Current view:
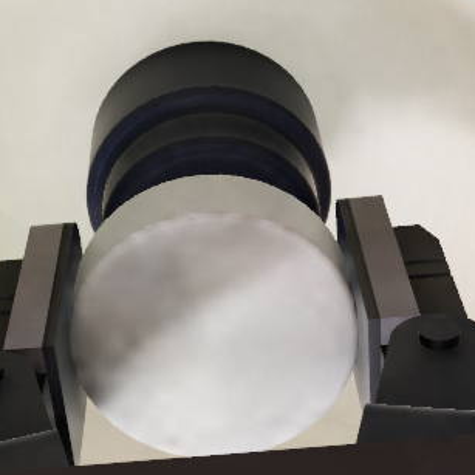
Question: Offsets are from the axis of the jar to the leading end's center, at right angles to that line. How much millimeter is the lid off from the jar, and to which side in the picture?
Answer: 0.6 mm to the left

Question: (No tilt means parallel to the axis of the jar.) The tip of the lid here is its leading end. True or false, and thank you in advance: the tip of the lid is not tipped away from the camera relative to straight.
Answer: False
